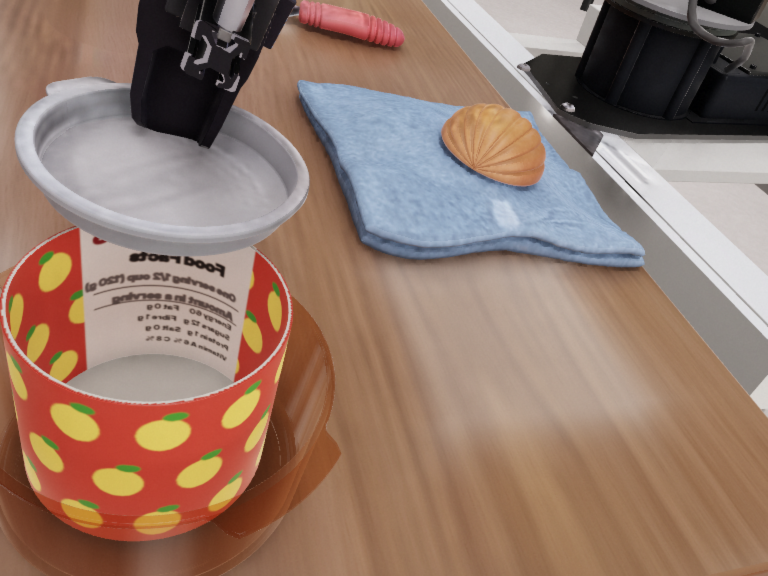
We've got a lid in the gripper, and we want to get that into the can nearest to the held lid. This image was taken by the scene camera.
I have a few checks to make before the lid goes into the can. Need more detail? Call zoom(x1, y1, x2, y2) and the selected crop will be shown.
zoom(0, 0, 470, 470)
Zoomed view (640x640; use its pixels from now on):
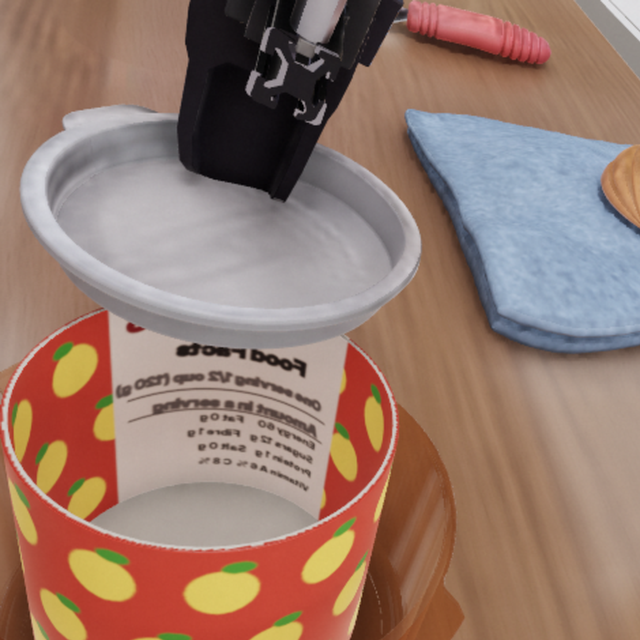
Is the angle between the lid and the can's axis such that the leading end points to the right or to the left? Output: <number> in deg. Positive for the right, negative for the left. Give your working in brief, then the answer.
Leading end at (233, 248)
10 mm back along its center line: (239, 200)
If it were straight, that would be at (236, 200)
The difference has a component of 3.3 px to the right
At about 6.0 px/mm, that's 3.3 / 6.0 = 0.5 mm
Its tail end leans asin(0.5 / 10) = 3° that way, so its leading end points to the left
=> -3
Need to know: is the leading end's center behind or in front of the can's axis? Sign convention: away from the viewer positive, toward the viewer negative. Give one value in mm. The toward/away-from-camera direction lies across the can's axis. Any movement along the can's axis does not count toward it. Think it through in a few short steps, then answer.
Leading end at (233, 248), can at (214, 403)
Gap along the axis ≈ 10.9 mm
Pushed straight in, it lands at (231, 295)
Its miss has a component of 107.5 px away from the viewer
Scale that way ≈ 3.58 px/mm
Offset = 107.5 / 3.58 = 30.0 mm
=> 30.0
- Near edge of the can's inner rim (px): (205, 547)
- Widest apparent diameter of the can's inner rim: 387 px
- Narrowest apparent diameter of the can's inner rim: 251 px
